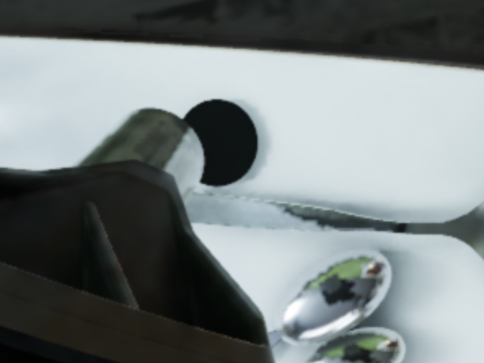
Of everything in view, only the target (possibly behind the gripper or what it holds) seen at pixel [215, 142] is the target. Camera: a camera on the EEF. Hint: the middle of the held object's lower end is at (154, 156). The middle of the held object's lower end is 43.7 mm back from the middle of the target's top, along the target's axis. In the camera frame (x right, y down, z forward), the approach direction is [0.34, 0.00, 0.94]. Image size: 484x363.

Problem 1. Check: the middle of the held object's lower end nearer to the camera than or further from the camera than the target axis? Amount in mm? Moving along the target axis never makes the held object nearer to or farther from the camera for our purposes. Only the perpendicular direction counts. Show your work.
Leading end at (154, 156), target at (215, 142)
Gap along the axis ≈ 43.7 mm
Pushed straight on, it lands at (208, 153)
Its miss has a component of 7.6 px further from the camera
Scale that way ≈ 2.47 px/mm
Offset = 7.6 / 2.47 = 3.1 mm
Answer: 3.1 mm further
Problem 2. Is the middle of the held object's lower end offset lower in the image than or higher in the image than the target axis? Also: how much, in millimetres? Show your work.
Leading end at (154, 156), target at (215, 142)
Gap along the axis ≈ 43.7 mm
Pushed straight on, it lands at (208, 153)
Its miss has a component of 9.8 px toward the bottom of the picture
Scale that way ≈ 2.67 px/mm
Offset = 9.8 / 2.67 = 3.7 mm
Answer: 3.7 mm lower
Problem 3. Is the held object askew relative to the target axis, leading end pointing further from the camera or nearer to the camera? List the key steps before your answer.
Leading end at (154, 156)
10 mm back along its center line: (144, 168)
If it were straight, that would be at (139, 157)
The difference has a component of 3.7 px nearer to the camera
At about 2.92 px/mm, that's 3.7 / 2.92 = 1.3 mm
Its back end leans asin(1.3 / 10) = 7° that way, so its leading end points further from the camera
Answer: Further
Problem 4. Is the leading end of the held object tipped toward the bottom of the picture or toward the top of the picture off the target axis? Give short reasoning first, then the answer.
Leading end at (154, 156)
10 mm back along its center line: (144, 168)
If it were straight, that would be at (139, 157)
The difference has a component of 11.5 px toward the bottom of the picture
At about 3.34 px/mm, that's 11.5 / 3.34 = 3.4 mm
Its back end leans asin(3.4 / 10) = 20° that way, so its leading end points toward the top of the picture
Answer: Up
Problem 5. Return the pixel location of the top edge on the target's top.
(213, 98)
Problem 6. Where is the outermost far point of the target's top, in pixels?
(175, 144)
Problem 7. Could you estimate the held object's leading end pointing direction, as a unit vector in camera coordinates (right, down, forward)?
[0.18, -0.34, 0.92]
